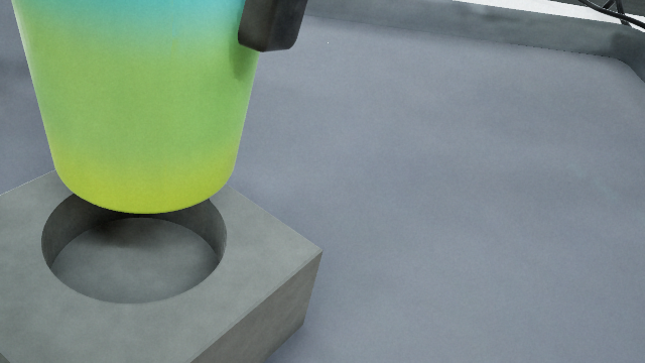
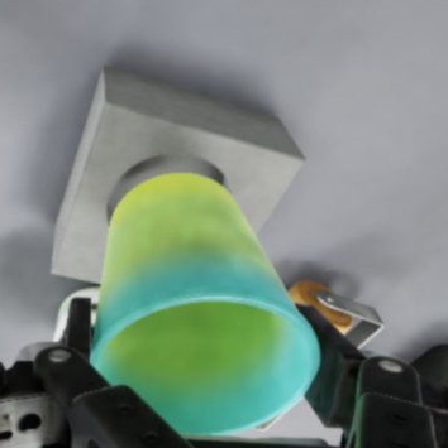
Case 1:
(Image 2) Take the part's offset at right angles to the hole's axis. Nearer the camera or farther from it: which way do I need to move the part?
Farther from it.

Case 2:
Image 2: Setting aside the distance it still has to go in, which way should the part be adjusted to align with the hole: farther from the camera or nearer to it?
Farther
